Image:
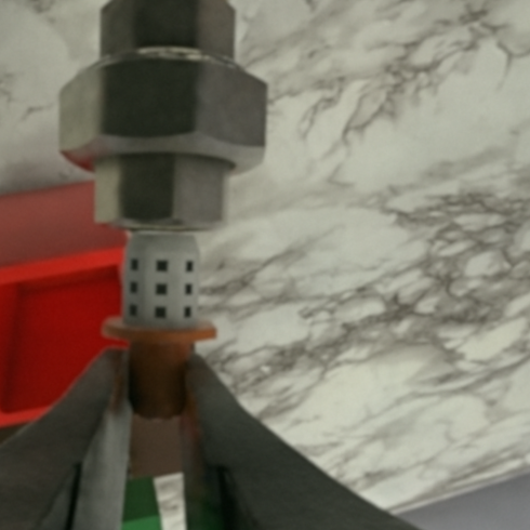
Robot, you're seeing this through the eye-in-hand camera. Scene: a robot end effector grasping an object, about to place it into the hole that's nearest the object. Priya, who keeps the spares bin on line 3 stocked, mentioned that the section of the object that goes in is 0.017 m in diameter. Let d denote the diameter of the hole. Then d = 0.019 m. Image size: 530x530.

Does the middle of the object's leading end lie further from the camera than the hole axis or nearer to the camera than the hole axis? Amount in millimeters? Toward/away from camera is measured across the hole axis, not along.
Unclear from this view: somewhere between 1.0 mm nearer and 14.0 mm further. A closer look or another angle would help.
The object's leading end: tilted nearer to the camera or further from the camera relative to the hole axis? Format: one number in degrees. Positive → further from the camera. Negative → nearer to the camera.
-1
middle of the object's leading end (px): (162, 234)
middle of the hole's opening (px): (162, 228)
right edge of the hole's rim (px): (208, 229)
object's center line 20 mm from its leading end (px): (159, 320)
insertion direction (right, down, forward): [0.02, -1.00, -0.07]
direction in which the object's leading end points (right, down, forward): [0.03, -1.00, -0.09]
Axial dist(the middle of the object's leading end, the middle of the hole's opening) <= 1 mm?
yes
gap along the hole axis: 0.6 mm
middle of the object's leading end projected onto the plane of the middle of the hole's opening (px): (162, 231)
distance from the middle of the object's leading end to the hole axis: 11.2 mm
